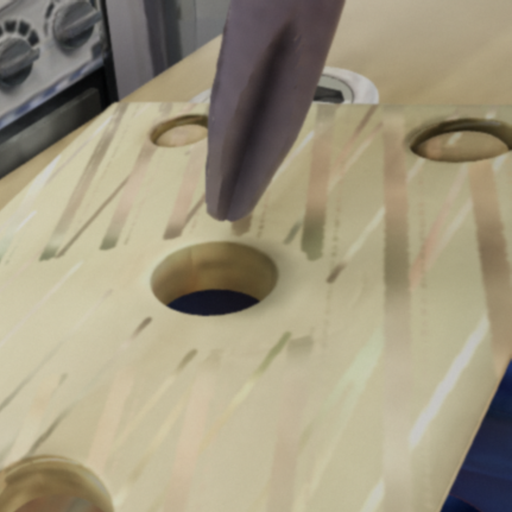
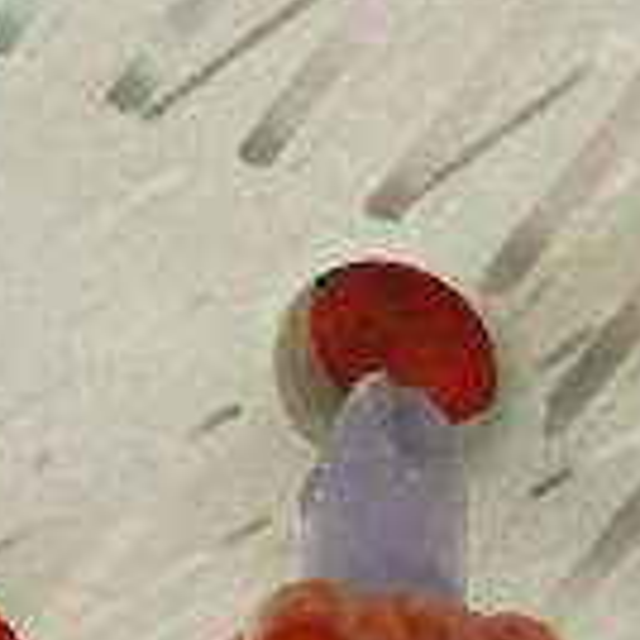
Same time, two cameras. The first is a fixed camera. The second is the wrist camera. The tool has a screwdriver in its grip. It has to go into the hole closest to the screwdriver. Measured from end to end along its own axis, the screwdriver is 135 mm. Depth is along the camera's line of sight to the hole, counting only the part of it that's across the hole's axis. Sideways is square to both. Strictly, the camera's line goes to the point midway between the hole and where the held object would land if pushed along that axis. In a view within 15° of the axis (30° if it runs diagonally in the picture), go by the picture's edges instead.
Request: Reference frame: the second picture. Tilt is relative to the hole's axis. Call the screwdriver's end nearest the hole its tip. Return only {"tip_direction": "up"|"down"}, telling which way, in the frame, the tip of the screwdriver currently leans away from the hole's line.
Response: {"tip_direction": "up"}
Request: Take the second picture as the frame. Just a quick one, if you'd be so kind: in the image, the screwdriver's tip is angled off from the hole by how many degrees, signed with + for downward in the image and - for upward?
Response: -1.5°
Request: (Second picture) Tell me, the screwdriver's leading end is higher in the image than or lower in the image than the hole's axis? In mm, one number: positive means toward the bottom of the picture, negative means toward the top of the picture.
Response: 0
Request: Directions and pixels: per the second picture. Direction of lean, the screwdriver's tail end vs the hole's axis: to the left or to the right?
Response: Right
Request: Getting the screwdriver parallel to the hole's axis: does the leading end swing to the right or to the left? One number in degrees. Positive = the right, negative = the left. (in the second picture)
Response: 13.4
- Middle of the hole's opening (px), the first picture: (210,276)
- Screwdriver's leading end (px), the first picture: (225,214)
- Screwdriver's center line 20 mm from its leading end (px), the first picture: (275,37)
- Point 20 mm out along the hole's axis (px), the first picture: (208,139)
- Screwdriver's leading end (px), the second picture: (385,406)
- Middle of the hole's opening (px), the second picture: (383,368)
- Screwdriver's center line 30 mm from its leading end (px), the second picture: (383,598)
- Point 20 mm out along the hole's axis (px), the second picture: (305,473)
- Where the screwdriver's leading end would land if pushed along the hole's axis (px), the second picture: (416,363)
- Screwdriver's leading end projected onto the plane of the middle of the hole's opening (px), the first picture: (225,267)
